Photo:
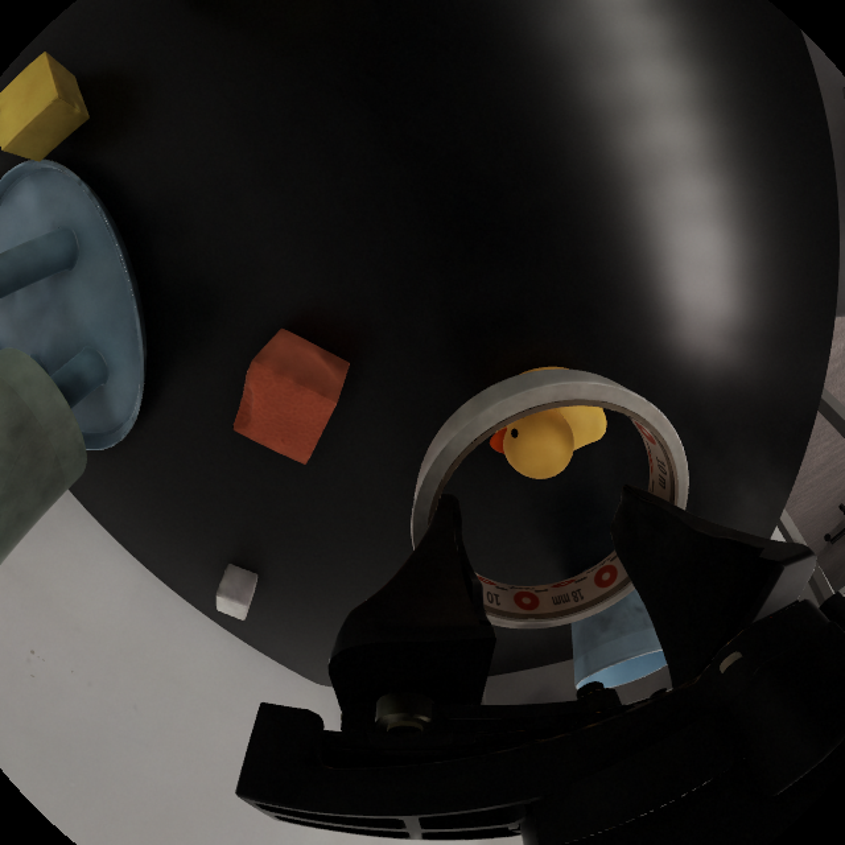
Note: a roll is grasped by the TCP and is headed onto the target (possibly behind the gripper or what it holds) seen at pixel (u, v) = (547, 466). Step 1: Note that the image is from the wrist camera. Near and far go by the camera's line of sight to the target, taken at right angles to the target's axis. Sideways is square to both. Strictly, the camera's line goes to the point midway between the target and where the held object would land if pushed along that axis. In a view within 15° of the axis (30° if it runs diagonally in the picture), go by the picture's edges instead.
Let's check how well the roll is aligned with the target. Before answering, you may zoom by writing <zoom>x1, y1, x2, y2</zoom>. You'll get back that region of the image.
<zoom>410, 340, 750, 680</zoom>
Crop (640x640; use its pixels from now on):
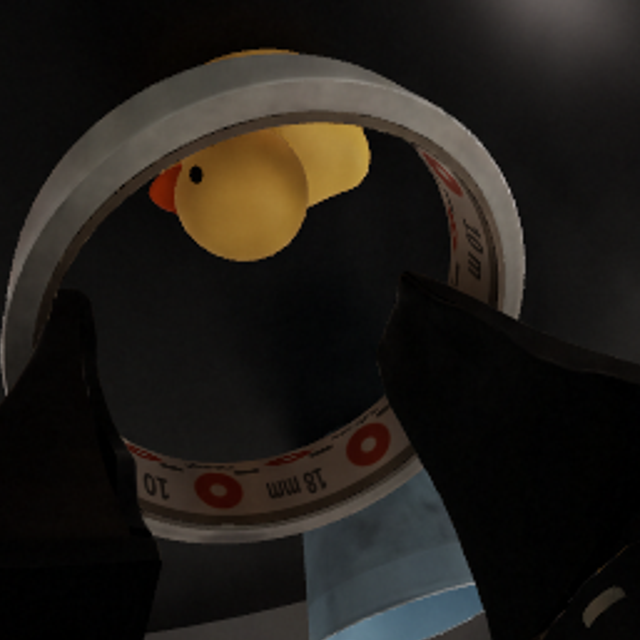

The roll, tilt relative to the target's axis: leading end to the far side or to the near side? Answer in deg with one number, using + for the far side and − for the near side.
15.6

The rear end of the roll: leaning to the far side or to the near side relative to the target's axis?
near side

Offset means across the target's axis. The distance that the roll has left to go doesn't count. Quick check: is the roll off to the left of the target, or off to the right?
It's off to the left.
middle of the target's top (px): (257, 237)
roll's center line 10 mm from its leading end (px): (274, 332)
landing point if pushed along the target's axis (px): (240, 240)
